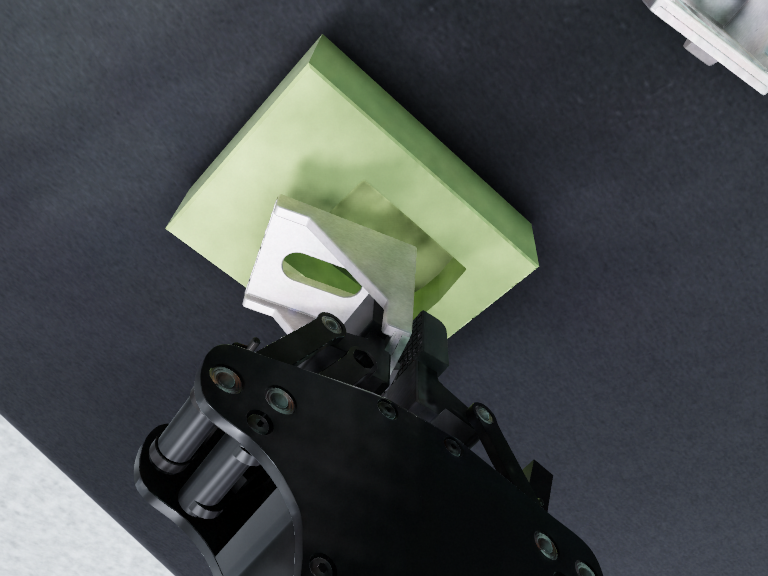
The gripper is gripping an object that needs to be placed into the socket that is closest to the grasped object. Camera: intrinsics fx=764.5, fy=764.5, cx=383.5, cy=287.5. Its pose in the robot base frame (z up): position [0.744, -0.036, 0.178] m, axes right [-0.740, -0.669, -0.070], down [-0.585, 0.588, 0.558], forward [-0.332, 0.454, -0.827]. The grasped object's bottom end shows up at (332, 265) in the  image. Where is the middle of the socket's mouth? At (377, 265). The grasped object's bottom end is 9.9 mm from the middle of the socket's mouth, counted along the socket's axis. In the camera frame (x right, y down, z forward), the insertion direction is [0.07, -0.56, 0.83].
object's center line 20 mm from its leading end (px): (322, 307)
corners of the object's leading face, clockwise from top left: (274, 232), (397, 276), (386, 297), (267, 255)
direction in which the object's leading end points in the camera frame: [0.07, -0.56, 0.83]
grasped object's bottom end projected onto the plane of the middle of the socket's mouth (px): (336, 247)

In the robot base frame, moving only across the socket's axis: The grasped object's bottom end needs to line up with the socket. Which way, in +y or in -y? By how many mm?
-y, 4 mm

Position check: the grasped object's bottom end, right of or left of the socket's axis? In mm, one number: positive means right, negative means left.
-13

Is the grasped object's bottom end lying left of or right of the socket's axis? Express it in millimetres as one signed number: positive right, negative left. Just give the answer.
-13

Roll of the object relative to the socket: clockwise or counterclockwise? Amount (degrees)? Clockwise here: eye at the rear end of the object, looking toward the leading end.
counterclockwise, 21°

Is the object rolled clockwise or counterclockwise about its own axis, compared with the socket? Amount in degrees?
counterclockwise, 21°

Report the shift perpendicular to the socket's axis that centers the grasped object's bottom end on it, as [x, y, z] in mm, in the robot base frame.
[-12.6, -3.8, 0.0]

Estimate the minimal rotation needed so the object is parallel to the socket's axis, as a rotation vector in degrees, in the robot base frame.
[0, 0, 0]

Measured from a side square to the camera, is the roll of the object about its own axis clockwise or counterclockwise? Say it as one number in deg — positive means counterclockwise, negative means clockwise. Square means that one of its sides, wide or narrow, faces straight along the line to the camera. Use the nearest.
-7

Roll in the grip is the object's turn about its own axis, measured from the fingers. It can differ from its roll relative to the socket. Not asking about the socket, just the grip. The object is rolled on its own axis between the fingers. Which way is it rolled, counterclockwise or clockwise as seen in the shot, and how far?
Counterclockwise, 14°

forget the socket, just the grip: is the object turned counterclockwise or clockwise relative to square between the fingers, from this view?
counterclockwise

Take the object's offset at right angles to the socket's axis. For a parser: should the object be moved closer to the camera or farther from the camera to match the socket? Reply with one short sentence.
It should be moved farther from the camera.

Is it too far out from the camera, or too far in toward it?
Too far in toward the camera, 3 mm.

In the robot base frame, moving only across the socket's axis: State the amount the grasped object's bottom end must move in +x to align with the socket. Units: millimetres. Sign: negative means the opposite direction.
-13
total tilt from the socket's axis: 0°
